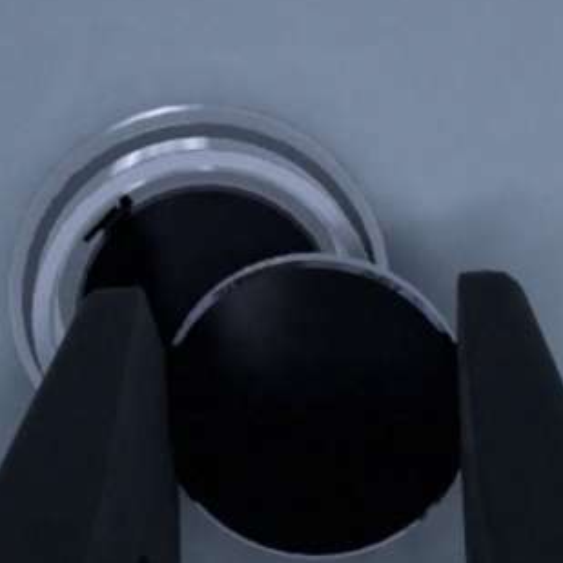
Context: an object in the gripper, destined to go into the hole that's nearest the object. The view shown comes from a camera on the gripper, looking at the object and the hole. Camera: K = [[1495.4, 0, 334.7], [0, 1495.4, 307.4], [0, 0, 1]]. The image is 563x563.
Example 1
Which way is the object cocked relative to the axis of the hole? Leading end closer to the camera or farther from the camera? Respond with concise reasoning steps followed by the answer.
Leading end at (316, 399)
10 mm back along its center line: (308, 453)
If it were straight, that would be at (338, 457)
The difference has a component of 11.6 px closer to the camera
At about 15.69 px/mm, that's 11.6 / 15.69 = 0.7 mm
Its tail end leans asin(0.7 / 10) = 4° that way, so its leading end points farther from the camera
Final answer: Farther
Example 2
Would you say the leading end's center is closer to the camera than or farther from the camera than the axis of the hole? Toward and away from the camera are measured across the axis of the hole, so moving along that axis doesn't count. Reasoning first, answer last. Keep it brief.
Leading end at (316, 399), hole at (207, 319)
Gap along the axis ≈ 15.4 mm
Pushed straight in, it lands at (289, 329)
Its miss has a component of 33.1 px farther from the camera
Scale that way ≈ 12.77 px/mm
Offset = 33.1 / 12.77 = 2.6 mm
Final answer: Farther
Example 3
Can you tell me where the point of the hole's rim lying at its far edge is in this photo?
(249, 454)
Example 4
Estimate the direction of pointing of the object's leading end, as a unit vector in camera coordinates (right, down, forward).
[0.03, -0.26, 0.97]
